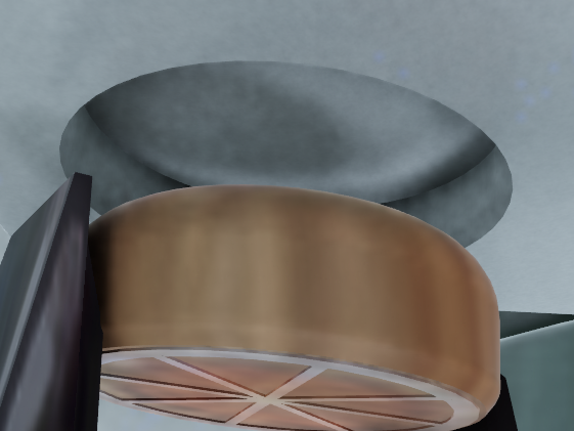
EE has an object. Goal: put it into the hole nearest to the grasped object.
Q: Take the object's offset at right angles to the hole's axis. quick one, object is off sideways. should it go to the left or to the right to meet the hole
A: to the left
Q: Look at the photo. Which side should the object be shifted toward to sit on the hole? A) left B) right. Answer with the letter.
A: A
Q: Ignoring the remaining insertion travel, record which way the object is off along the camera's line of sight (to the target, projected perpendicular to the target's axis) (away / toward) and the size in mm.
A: Away, 2.6 mm
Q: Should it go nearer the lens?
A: Yes
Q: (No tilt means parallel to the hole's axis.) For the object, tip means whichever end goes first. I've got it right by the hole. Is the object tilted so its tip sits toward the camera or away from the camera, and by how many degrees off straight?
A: Tip toward the camera, 5°
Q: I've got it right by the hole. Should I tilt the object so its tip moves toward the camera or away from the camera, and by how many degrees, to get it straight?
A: Tip away from the camera, 5°
